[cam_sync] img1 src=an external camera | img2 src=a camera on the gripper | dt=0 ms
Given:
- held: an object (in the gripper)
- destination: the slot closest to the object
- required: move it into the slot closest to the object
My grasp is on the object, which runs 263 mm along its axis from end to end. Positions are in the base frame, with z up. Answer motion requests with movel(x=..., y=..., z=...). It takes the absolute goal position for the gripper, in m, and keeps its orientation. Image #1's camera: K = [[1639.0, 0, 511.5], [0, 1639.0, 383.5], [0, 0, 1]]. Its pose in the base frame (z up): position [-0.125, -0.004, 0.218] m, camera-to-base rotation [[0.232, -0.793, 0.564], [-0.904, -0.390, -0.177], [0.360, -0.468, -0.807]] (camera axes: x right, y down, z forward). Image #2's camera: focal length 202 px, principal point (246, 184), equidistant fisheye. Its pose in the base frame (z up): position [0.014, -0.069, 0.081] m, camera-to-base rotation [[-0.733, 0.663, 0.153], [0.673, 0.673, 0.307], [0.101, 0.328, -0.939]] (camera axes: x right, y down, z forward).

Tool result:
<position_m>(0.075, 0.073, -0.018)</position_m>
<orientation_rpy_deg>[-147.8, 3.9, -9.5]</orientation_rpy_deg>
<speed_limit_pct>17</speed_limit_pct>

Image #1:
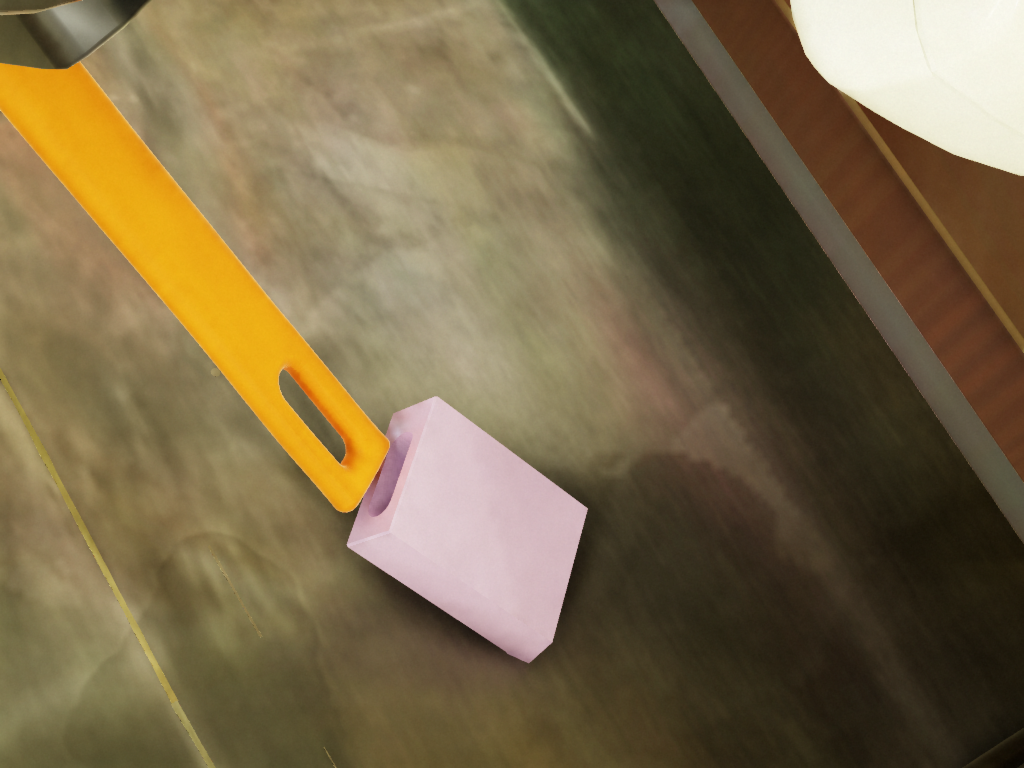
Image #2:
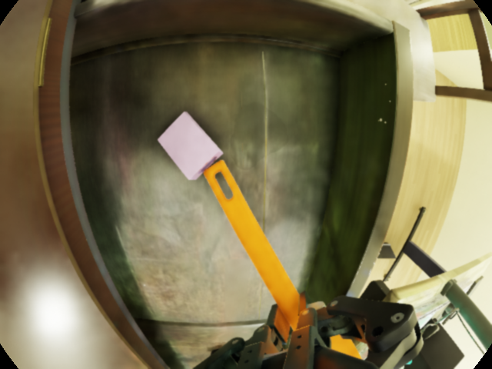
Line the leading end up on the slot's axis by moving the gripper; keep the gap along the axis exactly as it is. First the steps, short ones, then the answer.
Now at (0.075, 0.073, -0.018)
Move by (0.003, -0.001, 0.003)
x: 0.075 + 0.003 = 0.078
y: 0.073 - 0.001 = 0.072
z: -0.018 + 0.003 = -0.015
So: movel(x=0.078, y=0.072, z=-0.015)
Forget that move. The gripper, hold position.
movel(x=0.075, y=0.073, z=-0.018)
